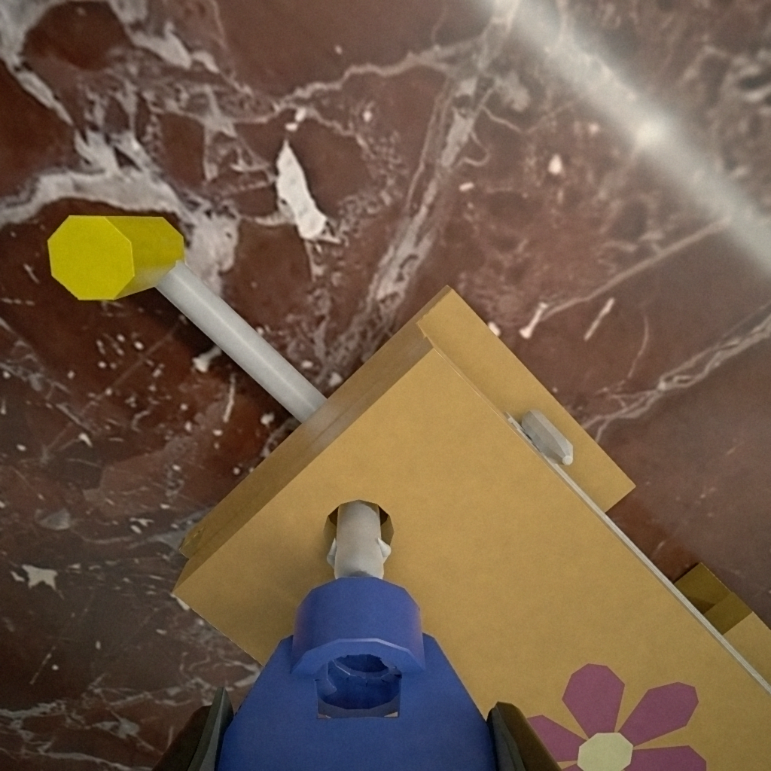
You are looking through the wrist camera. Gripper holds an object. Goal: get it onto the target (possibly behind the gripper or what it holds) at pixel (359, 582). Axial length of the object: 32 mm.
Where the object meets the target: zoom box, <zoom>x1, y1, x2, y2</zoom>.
<zoom>250, 441, 580, 771</zoom>
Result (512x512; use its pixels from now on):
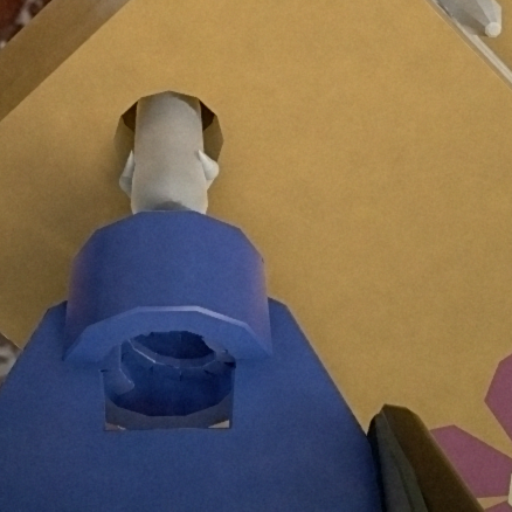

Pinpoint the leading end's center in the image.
(168, 272)

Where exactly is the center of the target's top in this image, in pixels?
(169, 219)

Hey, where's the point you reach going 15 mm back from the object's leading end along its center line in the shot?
(167, 401)

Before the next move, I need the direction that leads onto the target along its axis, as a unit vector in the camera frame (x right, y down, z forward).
[-0.05, -0.26, 0.96]

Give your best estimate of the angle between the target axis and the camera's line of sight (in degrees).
33

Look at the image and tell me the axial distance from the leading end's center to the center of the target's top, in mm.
6

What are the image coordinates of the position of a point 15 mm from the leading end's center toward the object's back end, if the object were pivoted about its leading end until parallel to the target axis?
(168, 369)

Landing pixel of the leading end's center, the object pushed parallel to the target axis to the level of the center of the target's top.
(167, 238)

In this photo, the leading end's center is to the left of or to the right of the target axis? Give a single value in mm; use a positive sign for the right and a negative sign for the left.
0

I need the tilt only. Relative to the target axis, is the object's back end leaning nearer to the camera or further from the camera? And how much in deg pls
16 degrees further

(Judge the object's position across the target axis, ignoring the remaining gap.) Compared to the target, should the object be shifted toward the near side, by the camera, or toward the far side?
Toward the near side, 3 mm.

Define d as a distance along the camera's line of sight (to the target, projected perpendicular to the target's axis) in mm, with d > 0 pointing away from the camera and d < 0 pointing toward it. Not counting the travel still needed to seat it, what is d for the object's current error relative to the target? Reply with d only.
3
